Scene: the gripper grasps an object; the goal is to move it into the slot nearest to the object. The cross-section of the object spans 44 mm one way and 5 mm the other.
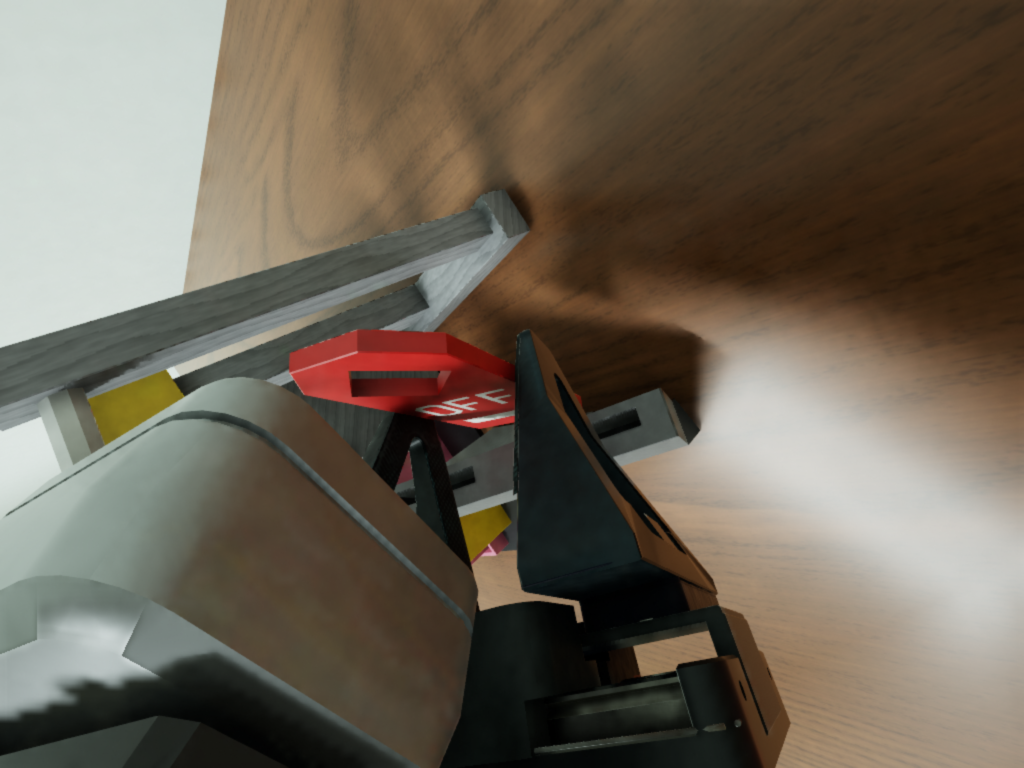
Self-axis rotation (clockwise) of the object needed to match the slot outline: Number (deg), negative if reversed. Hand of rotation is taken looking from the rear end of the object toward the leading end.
-10
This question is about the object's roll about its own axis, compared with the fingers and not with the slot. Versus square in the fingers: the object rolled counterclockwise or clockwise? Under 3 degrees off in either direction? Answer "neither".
clockwise
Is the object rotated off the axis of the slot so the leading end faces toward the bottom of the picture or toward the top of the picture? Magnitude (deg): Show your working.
Leading end at (527, 413)
50 mm back along its center line: (450, 390)
If it were straight, that would be at (452, 381)
The difference has a component of 8.8 px toward the bottom of the picture
At about 3.46 px/mm, that's 8.8 / 3.46 = 2.5 mm
Its rear end leans asin(2.5 / 50) = 3° that way, so its leading end points toward the top of the picture
Answer: up, 3 degrees
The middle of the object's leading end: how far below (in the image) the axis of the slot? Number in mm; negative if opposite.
-1.1
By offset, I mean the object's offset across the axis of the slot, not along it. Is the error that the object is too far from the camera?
Yes
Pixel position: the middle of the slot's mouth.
(577, 437)
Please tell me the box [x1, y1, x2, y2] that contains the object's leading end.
[478, 395, 582, 429]
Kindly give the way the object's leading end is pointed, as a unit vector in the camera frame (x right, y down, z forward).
[0.47, 0.19, 0.86]
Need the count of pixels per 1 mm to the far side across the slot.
2.6
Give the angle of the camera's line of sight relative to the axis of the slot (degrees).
21 degrees
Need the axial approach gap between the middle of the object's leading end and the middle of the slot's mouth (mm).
2.7 mm
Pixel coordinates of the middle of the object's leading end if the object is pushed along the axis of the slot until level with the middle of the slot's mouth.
(530, 414)
